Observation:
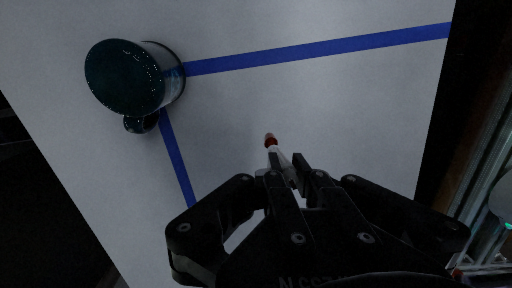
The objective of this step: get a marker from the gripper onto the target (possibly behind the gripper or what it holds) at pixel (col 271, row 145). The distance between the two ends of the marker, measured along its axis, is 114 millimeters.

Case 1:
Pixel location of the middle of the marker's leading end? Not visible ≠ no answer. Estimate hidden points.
(273, 151)
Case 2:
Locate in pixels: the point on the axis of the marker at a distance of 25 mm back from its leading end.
(276, 156)
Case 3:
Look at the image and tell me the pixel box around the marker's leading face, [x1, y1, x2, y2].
[266, 144, 280, 158]
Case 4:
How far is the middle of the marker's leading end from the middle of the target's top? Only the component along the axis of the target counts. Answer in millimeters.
Hard to tell at this size: roughly 10 to 37 mm. A closer look would help.
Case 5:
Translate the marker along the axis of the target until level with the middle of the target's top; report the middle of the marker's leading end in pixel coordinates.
(271, 144)
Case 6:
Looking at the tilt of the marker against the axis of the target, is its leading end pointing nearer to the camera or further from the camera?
further
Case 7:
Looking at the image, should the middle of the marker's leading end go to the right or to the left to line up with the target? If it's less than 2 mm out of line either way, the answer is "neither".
neither
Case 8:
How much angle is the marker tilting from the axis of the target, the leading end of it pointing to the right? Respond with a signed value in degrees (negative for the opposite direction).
-3
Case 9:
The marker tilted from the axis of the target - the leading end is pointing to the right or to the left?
left
